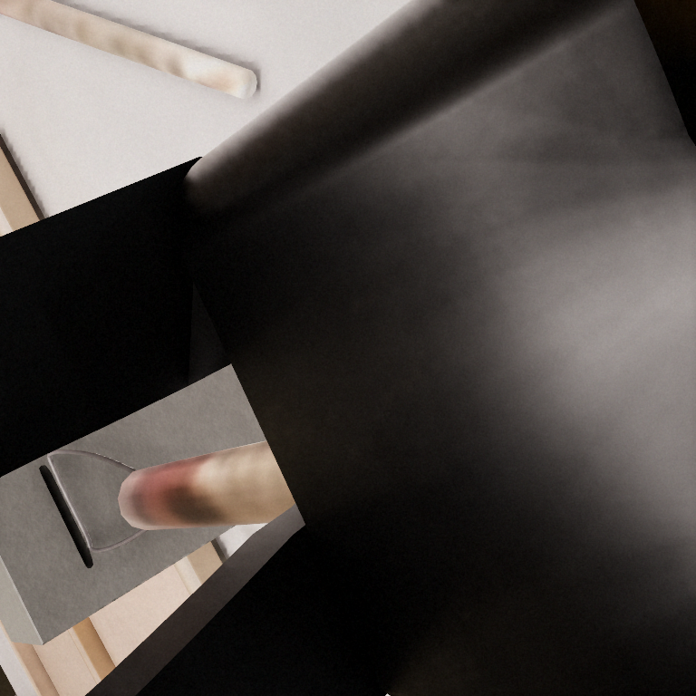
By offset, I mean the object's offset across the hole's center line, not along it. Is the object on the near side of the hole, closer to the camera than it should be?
No
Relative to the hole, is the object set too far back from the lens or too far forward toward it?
Too far back from the lens, 1.4 mm.
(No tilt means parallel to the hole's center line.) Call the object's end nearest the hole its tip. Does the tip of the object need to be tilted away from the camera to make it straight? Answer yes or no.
yes
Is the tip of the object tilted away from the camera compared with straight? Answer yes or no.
no
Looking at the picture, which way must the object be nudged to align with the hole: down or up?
Down
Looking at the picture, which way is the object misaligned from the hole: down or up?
Up
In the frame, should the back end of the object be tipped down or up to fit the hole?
up
